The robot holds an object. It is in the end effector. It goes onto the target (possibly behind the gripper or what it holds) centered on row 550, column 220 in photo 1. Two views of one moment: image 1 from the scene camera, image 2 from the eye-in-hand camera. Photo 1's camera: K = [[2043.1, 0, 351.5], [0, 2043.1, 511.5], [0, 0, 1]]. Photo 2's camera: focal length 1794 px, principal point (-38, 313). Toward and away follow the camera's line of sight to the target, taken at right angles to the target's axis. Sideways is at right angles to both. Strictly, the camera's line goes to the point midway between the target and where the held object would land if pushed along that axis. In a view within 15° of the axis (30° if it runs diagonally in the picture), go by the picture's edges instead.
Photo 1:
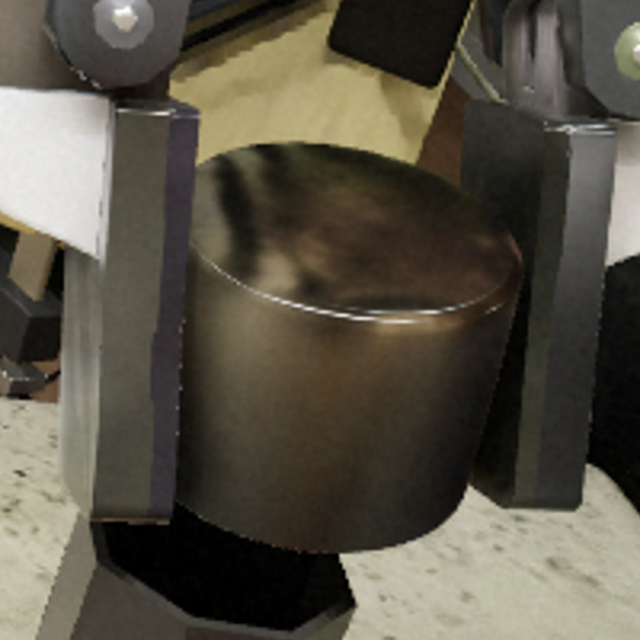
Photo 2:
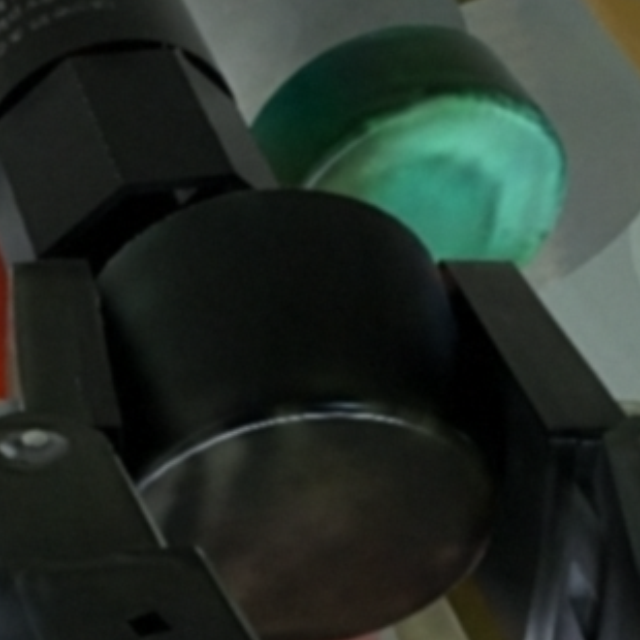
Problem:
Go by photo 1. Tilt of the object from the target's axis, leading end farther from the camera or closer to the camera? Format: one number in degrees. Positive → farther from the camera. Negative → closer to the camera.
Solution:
6.4
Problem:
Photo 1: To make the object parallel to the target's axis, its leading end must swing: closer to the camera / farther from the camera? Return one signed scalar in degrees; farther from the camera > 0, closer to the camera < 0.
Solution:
-6.4
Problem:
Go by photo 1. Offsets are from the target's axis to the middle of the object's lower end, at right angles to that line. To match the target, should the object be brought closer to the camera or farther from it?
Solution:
Closer
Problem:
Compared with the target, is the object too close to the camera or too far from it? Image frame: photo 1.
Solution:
Too far
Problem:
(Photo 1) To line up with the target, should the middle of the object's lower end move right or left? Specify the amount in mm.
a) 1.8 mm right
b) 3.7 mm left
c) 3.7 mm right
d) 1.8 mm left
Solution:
b
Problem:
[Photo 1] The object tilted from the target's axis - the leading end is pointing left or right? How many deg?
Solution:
Right, 7.8°
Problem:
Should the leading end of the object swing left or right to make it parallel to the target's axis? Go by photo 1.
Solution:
Left
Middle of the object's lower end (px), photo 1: (300, 448)
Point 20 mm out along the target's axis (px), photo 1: (285, 380)
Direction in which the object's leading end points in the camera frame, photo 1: [-0.19, 0.80, 0.57]
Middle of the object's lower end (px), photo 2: (258, 325)
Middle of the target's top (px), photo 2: (165, 287)
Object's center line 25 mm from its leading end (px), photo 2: (301, 535)
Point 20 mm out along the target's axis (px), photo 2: (226, 428)
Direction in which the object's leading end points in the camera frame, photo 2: [-0.03, -0.70, 0.72]
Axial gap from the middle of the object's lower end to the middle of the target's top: 11.0 mm
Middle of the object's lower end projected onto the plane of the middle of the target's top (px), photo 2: (223, 251)
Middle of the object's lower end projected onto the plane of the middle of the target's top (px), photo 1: (265, 537)
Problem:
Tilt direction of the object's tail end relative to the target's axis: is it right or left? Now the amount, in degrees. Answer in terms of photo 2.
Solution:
Left, 10.0°
